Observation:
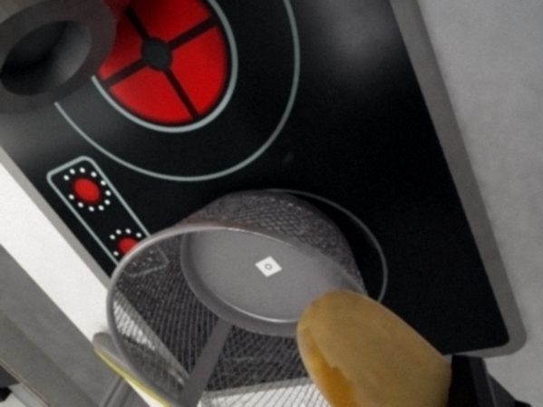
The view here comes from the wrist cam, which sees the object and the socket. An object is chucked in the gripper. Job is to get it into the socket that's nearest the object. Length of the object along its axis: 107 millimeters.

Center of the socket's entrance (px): [49, 59]
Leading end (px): [310, 305]
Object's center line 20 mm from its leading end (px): [356, 349]
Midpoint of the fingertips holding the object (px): [438, 402]
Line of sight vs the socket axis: 57.6°
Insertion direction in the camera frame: [-0.67, -0.74, 0.04]
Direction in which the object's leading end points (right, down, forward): [-0.72, -0.69, 0.00]
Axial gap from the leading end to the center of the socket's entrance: 105.7 mm
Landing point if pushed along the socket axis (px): [89, 56]
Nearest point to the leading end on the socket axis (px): [290, 334]
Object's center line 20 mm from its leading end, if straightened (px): [353, 354]
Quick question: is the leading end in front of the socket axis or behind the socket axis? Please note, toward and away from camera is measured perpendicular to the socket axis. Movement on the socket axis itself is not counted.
Behind
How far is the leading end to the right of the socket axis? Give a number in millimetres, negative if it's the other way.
9.9
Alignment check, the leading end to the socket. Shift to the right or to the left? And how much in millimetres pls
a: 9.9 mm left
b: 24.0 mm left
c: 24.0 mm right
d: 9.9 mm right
a
